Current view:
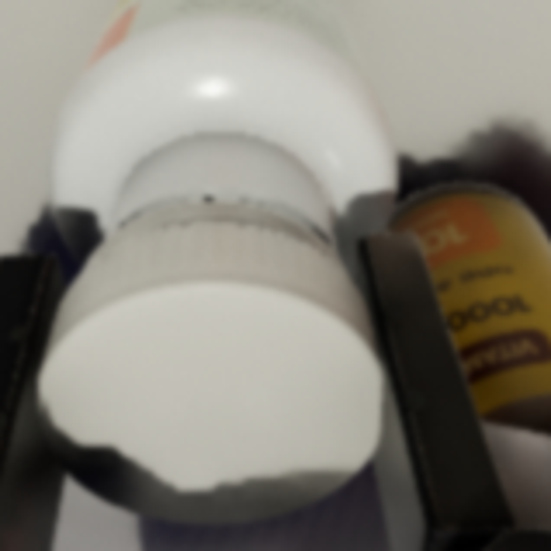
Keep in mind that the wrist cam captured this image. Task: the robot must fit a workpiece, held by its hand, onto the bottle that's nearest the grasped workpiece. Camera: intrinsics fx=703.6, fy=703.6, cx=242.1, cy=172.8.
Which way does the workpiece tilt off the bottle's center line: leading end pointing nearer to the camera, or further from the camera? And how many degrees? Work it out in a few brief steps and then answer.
If it were straight, the workpiece would be seen about 42° from end-on
It's seen about 43° from end-on
Its back end leans 43 - 42 = 1° further from the camera, so its leading end points nearer to the camera
=> Nearer, 1°

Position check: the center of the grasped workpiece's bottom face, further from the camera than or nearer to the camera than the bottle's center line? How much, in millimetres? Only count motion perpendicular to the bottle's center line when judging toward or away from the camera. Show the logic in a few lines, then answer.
Leading end at (214, 316), bottle at (219, 291)
Gap along the axis ≈ 1.3 mm
Pushed straight on, it lands at (215, 309)
Its miss has a component of 18.6 px further from the camera
Scale that way ≈ 5.87 px/mm
Offset = 18.6 / 5.87 = 3.2 mm
=> Further, 3.2 mm
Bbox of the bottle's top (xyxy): [98, 188, 341, 378]
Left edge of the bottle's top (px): (95, 286)
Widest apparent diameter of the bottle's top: 244 px
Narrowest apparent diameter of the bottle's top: 189 px
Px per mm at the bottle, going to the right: 7.7
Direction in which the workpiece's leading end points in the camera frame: [-0.02, -0.52, 0.85]
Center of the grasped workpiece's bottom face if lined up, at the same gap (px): (218, 297)
